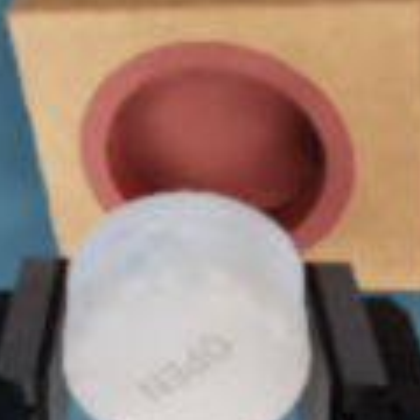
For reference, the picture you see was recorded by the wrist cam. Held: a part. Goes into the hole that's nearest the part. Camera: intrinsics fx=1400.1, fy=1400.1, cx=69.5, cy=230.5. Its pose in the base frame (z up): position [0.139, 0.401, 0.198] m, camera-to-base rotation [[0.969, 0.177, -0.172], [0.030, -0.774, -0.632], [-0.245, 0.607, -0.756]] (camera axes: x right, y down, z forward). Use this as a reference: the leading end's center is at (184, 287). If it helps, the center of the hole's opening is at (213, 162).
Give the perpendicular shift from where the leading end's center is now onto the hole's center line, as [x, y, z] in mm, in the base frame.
[-0.7, 2.6, 0.0]

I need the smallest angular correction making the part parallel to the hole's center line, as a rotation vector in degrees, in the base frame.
[2, -11, 0]

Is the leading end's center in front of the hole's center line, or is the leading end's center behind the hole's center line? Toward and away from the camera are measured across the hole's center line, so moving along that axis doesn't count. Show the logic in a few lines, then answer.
Leading end at (184, 287), hole at (213, 162)
Gap along the axis ≈ 26.9 mm
Pushed straight in, it lands at (216, 176)
Its miss has a component of 12.8 px away from the viewer
Scale that way ≈ 5.21 px/mm
Offset = 12.8 / 5.21 = 2.5 mm
So: behind

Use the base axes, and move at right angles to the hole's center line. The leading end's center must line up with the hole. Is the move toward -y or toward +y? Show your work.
Move to the right ≈ -1.0 mm, along [0.99, -0.13, 0.00]
Move away from the viewer ≈ -2.5 mm, along [-0.13, -0.99, 0.00]
y: -1.0 × -0.13 + -2.5 × -0.99 = 2.6 mm
So: +y

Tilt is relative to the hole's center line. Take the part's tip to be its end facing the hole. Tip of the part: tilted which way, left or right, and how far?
11° to the left

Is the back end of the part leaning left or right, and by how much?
Right, 11°

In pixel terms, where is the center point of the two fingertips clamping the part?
(184, 339)

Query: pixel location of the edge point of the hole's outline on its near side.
(240, 71)

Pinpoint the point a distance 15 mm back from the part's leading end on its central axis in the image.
(185, 359)

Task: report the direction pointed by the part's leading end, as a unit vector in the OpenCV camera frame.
[0.06, -0.60, 0.80]

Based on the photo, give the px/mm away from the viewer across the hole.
5.3

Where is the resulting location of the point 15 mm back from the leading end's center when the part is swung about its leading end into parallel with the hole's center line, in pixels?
(163, 359)

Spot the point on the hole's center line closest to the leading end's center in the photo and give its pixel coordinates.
(181, 272)
